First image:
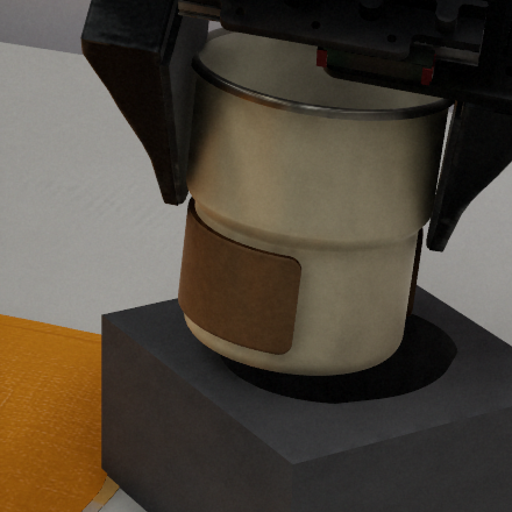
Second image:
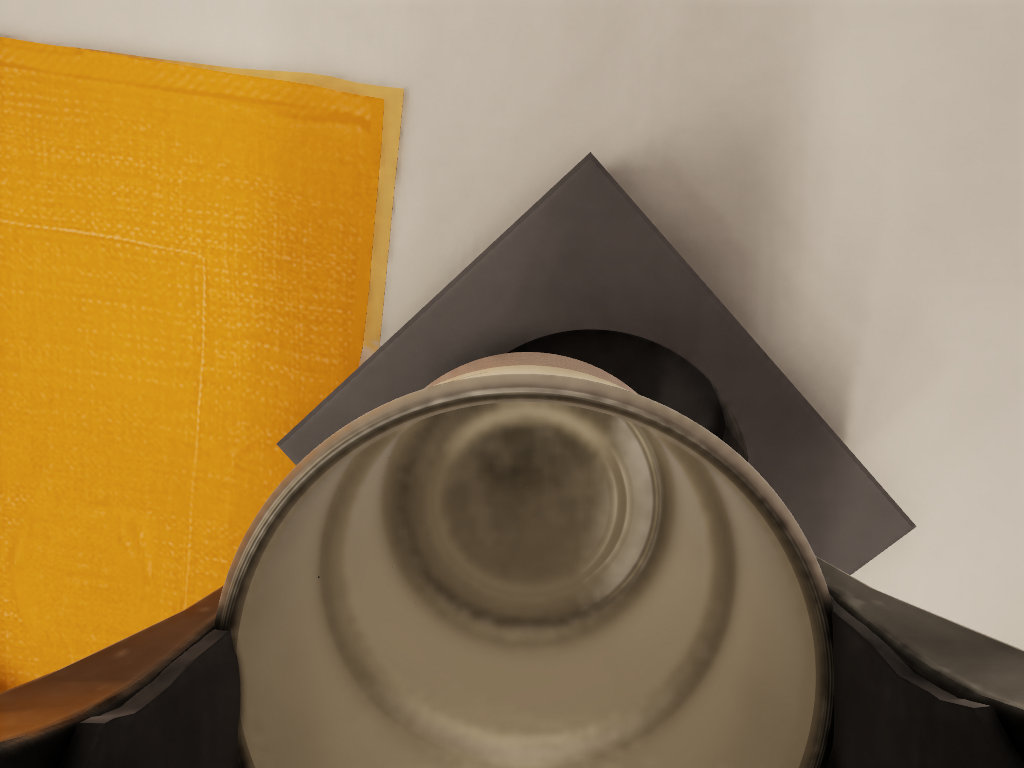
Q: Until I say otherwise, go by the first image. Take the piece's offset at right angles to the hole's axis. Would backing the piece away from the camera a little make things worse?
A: No
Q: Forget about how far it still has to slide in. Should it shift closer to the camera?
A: No
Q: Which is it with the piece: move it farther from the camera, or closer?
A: Move it farther from the camera, 0.6 mm.
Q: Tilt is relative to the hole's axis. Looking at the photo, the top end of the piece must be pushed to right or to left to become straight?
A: left
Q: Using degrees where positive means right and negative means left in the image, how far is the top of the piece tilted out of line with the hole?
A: 5°
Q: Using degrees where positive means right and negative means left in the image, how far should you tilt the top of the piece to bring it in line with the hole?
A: -5°
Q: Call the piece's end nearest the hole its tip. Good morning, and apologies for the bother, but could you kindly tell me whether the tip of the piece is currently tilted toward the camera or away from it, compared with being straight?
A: Toward
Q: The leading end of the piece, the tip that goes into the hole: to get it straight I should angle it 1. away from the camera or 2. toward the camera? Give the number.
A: 1
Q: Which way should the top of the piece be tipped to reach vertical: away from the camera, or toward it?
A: toward
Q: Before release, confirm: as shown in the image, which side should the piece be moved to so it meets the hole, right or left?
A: Right
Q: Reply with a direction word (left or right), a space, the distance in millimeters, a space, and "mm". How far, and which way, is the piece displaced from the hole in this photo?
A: left 14.3 mm
